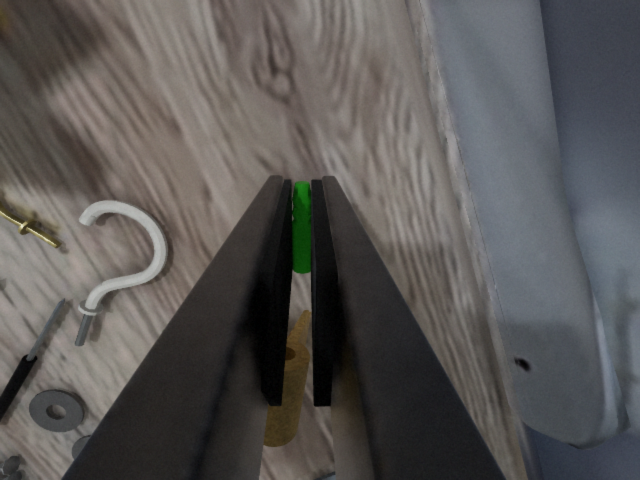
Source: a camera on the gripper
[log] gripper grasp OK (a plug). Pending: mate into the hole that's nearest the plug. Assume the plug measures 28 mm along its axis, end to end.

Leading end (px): [302, 268]
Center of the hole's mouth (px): [284, 353]
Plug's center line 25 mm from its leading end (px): [302, 192]
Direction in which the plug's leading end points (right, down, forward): [-0.02, 0.91, 0.41]
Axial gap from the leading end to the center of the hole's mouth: 32.0 mm
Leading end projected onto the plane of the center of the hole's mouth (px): [289, 353]
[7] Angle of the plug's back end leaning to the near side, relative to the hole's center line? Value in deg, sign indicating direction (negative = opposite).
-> 10
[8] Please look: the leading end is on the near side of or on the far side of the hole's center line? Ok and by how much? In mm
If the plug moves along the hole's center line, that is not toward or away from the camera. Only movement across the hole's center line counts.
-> Far side, 0.1 mm
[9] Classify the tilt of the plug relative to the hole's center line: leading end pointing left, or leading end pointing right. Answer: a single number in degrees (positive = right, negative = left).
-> 8
